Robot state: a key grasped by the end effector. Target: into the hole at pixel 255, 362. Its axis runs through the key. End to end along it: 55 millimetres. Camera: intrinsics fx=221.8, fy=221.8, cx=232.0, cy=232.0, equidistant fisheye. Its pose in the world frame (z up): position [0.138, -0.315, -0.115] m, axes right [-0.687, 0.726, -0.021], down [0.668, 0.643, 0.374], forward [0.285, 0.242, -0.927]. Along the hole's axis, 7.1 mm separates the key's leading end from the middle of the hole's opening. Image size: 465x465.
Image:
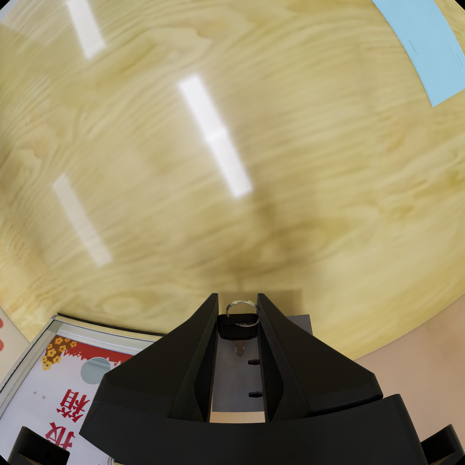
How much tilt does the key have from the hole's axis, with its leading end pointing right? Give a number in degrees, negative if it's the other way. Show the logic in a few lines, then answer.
Leading end at (240,356)
50 mm back along its center line: (236,309)
If it were straight, that would be at (238,329)
The difference has a component of 1.0 px left
At about 2.24 px/mm, that's 1.0 / 2.24 = 0.4 mm
Its back end leans asin(0.4 / 50) = 0° that way
=> 0
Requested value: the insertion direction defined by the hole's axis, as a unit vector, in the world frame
[0.64, 0.66, -0.38]
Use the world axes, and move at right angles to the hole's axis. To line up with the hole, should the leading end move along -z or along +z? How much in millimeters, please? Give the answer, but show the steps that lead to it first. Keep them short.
Move right ≈ 9.9 mm, along [-0.72, 0.69, 0.00]
Move down in the image ≈ 3.0 mm, along [0.26, 0.28, 0.92]
z: 9.9 × 0.0 + 3.0 × 0.92 = 2.8 mm
=> +z, 2.8 mm
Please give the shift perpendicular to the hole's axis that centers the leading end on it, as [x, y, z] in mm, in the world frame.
[-6.3, 7.7, 2.8]
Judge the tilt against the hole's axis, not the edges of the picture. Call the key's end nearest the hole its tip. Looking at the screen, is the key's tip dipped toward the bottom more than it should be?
Yes
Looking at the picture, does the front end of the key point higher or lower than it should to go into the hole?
lower
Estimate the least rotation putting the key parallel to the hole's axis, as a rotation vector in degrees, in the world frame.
[-9, 8, -1]
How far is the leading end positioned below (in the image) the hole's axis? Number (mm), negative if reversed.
-3.0
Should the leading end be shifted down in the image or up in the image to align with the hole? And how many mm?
down, 3.0 mm
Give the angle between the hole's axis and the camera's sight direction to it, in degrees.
12°
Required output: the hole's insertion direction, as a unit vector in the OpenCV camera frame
[0.05, 0.72, 0.70]
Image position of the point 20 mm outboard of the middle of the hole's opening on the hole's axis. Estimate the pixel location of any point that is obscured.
(257,355)
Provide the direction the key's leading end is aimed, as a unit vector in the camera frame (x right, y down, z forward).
[0.06, 0.84, 0.54]
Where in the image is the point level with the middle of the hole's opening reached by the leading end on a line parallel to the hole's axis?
(240,358)
